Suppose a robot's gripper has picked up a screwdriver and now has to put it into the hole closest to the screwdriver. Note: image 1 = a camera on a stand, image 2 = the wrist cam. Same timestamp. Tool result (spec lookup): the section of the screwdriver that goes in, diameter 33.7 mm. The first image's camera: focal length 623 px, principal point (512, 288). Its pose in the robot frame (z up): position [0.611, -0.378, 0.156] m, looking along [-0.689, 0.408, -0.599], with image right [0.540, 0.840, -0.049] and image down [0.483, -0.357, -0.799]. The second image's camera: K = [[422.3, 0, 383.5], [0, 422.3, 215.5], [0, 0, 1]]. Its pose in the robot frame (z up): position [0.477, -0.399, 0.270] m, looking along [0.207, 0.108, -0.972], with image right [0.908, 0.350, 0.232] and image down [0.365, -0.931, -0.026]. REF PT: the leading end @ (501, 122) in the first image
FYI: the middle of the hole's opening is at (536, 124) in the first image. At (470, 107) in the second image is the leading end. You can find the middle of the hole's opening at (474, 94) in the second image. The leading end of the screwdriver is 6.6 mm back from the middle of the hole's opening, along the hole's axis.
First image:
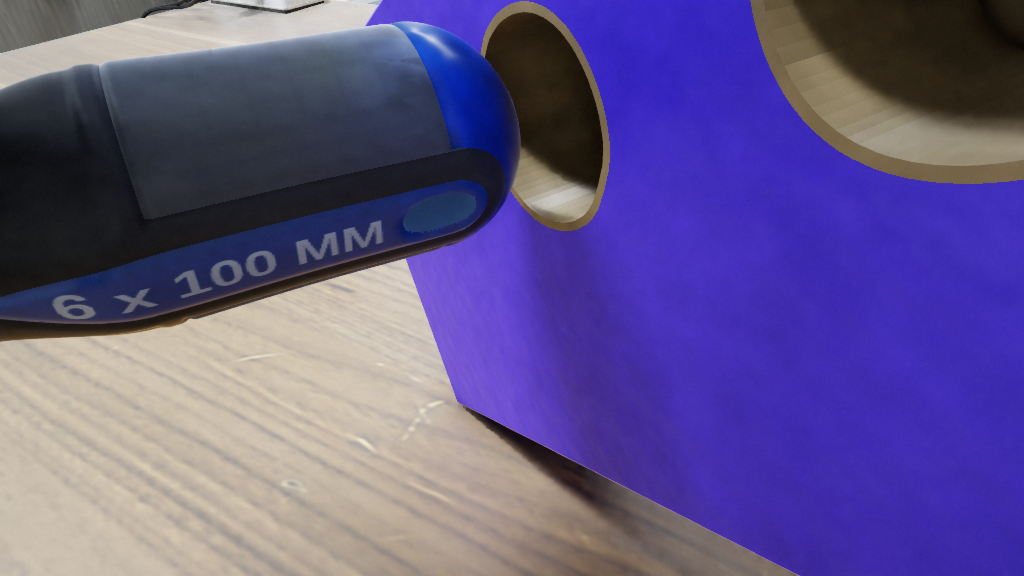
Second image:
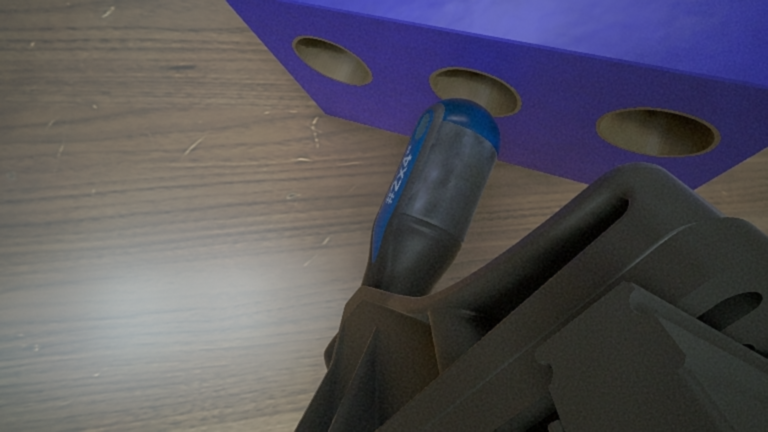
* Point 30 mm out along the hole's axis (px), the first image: (370, 174)
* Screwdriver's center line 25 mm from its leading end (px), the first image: (352, 154)
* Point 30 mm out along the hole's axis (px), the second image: (449, 162)
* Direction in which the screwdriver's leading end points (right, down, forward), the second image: [0.39, -0.91, 0.16]
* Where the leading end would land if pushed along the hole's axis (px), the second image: (475, 92)
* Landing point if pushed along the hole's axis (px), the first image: (534, 112)

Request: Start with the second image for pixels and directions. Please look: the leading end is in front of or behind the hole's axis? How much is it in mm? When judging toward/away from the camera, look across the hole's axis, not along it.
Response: 1.9 mm in front

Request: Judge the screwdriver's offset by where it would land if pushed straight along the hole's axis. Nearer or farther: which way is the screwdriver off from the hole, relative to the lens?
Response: Nearer

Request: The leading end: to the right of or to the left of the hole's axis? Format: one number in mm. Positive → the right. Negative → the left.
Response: +0.3

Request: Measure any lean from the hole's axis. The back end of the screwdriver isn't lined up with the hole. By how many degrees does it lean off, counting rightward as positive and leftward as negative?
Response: -2°

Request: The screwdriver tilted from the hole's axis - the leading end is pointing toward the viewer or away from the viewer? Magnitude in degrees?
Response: 3 deg away

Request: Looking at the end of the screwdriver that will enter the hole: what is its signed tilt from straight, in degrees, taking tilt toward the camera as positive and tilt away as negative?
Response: -3°

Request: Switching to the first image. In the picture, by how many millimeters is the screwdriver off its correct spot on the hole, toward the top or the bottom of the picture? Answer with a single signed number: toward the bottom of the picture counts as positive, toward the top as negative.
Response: -1.8 mm

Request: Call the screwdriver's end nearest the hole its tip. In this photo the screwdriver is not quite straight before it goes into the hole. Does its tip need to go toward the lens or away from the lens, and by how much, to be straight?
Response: Away from the lens, 2°

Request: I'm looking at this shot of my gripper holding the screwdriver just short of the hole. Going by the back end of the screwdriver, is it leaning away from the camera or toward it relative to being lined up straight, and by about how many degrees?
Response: Away from the camera, 2°
